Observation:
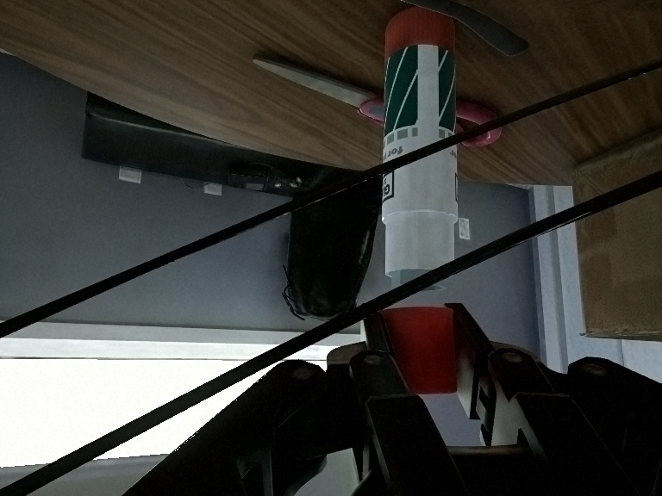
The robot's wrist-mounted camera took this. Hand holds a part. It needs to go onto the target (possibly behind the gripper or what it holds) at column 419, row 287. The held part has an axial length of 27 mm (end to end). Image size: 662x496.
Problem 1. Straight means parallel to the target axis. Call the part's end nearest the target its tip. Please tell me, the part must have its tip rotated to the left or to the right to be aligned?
To the right.

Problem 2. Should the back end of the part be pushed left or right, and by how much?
Left, 4°

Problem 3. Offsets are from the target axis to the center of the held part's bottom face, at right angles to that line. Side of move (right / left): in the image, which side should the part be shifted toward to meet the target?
Right

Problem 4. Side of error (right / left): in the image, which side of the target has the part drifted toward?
Left

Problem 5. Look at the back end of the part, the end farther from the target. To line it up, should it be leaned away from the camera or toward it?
Away

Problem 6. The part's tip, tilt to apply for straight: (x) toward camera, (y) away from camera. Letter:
x

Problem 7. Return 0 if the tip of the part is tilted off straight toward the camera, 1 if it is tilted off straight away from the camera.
1
